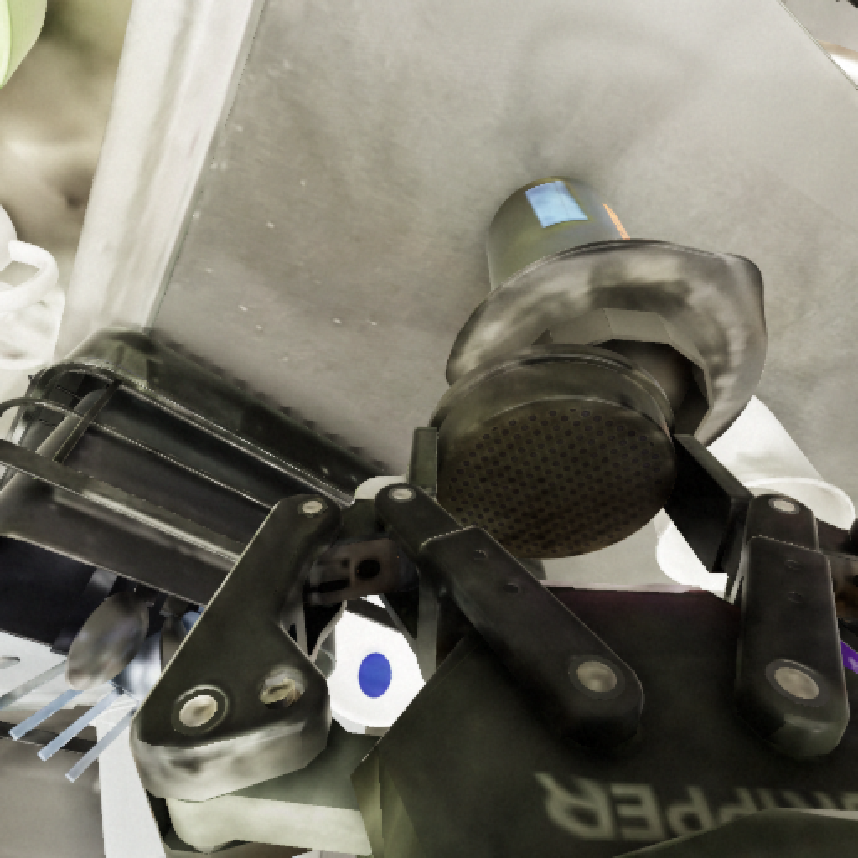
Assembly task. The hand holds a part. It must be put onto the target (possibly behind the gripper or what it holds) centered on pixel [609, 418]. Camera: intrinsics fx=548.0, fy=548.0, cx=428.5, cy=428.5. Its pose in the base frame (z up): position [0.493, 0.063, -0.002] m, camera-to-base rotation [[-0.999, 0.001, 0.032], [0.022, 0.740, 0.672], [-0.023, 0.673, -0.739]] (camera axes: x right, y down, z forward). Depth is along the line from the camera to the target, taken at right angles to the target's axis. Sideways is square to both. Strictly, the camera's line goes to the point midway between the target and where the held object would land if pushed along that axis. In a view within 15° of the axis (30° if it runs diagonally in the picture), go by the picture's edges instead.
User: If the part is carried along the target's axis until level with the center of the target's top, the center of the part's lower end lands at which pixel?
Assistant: (541, 423)

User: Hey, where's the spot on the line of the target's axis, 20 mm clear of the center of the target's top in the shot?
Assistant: (624, 464)

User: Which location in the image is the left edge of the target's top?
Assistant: (511, 442)

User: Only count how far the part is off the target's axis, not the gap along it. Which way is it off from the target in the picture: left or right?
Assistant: Left

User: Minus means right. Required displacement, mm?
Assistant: -20.7 mm

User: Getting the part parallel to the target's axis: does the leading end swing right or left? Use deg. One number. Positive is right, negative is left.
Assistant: 0

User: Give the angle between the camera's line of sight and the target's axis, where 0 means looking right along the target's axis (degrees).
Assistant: 44°

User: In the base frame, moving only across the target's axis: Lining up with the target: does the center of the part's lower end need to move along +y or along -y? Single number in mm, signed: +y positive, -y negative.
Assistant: -1.9

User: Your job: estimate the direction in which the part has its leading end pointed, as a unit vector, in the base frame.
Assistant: [0.00, 0.00, -1.00]

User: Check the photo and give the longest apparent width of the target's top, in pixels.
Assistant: 208 px

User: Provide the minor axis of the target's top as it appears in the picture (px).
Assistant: 143 px

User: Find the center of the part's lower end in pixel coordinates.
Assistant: (545, 445)

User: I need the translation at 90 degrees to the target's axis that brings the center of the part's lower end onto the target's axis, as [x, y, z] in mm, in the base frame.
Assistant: [-21.2, -1.9, 0.0]

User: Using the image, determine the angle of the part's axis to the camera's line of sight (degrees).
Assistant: 45°

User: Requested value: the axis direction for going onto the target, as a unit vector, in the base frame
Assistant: [0.00, 0.00, -1.00]
